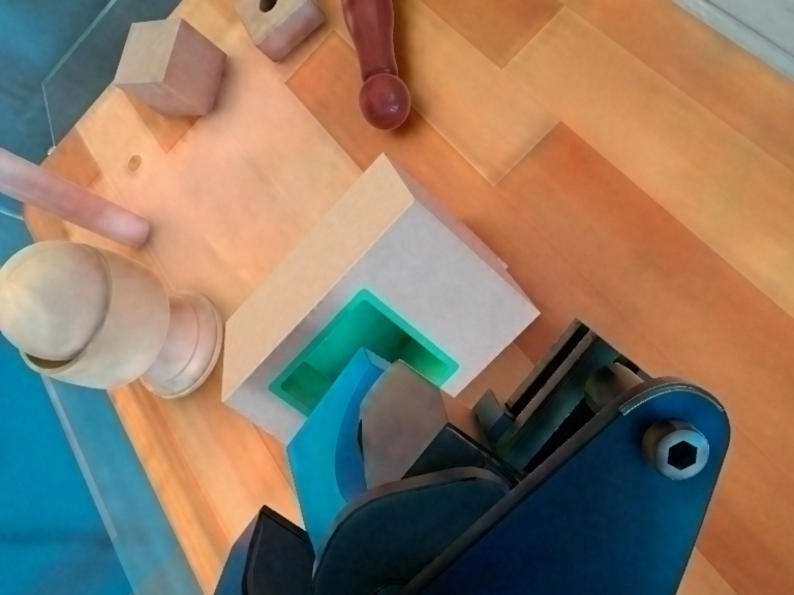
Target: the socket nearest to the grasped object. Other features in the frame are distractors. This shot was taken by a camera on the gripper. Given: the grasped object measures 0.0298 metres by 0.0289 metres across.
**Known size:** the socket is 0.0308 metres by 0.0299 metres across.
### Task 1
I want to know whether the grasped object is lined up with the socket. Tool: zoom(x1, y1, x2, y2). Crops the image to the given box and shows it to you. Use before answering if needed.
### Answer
zoom(140, 225, 510, 595)
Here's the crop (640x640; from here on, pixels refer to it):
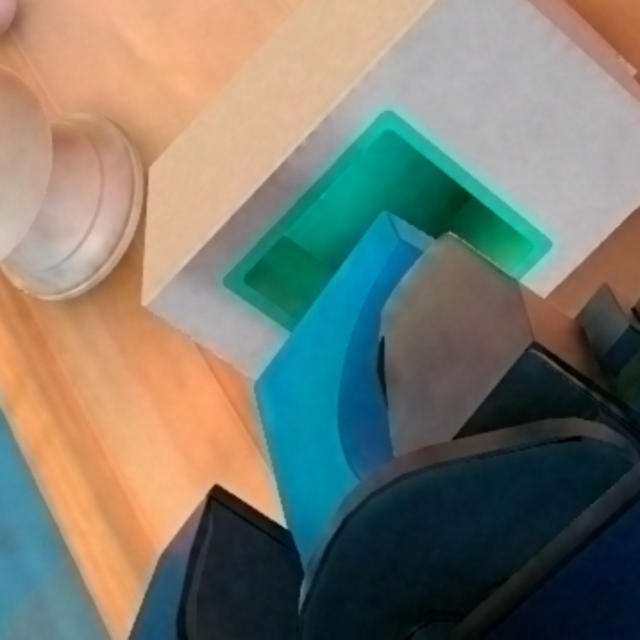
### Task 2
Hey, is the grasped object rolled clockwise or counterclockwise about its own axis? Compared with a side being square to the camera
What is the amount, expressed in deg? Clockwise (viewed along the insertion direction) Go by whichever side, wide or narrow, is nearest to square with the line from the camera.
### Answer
32° counterclockwise
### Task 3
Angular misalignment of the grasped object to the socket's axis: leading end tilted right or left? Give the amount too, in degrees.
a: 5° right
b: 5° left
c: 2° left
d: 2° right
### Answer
b
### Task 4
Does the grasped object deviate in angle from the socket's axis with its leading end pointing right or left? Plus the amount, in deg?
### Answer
5° left
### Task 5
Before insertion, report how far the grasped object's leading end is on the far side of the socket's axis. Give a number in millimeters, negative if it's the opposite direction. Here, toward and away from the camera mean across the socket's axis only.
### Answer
2.7
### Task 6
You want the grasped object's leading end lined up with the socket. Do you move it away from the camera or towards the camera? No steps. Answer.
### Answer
towards
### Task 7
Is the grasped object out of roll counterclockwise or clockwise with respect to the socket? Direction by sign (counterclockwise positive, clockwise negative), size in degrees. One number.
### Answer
6
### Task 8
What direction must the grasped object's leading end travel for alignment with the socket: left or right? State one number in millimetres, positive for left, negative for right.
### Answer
-1.4
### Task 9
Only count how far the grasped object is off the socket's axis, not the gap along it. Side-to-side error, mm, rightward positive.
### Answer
-1.4 mm
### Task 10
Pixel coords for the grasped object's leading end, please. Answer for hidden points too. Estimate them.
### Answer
[402, 344]
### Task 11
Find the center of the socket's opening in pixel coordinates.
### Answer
[390, 263]
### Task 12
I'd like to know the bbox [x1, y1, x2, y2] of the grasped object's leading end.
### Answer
[249, 205, 549, 471]
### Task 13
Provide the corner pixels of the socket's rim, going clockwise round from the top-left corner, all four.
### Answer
[387, 126], [536, 246], [393, 388], [240, 280]
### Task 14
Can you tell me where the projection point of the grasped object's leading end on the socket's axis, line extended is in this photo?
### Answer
[407, 325]
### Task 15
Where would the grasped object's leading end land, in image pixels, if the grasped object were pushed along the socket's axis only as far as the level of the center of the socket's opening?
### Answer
[385, 281]
